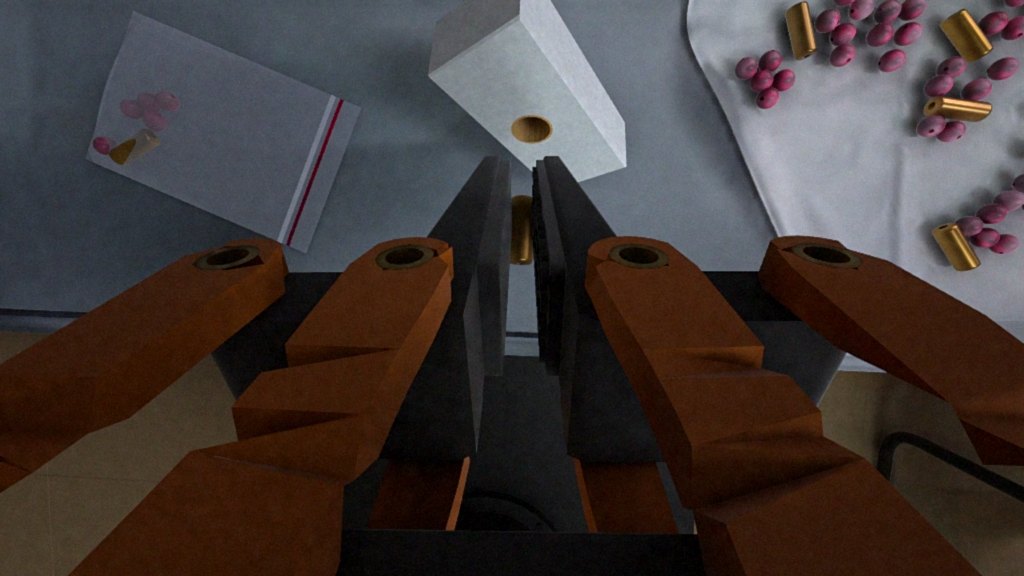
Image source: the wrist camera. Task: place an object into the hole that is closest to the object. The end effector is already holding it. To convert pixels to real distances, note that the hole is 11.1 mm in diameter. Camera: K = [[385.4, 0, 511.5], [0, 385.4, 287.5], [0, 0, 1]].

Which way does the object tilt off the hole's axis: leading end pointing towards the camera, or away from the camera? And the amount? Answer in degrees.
14 deg towards
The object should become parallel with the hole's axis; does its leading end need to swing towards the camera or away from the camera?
Away
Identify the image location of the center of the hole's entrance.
(531, 130)
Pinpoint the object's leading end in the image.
(523, 197)
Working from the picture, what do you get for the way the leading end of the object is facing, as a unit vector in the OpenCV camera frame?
[0.04, -1.00, 0.06]
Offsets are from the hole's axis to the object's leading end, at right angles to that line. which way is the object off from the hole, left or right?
left
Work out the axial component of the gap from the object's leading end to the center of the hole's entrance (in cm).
2.1
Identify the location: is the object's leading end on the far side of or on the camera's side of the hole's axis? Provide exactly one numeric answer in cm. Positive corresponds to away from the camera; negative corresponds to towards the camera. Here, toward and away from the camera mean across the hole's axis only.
0.3
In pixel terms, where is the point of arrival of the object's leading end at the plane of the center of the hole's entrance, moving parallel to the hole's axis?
(526, 136)
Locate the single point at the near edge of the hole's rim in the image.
(532, 116)
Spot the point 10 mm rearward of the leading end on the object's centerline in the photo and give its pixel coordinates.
(521, 231)
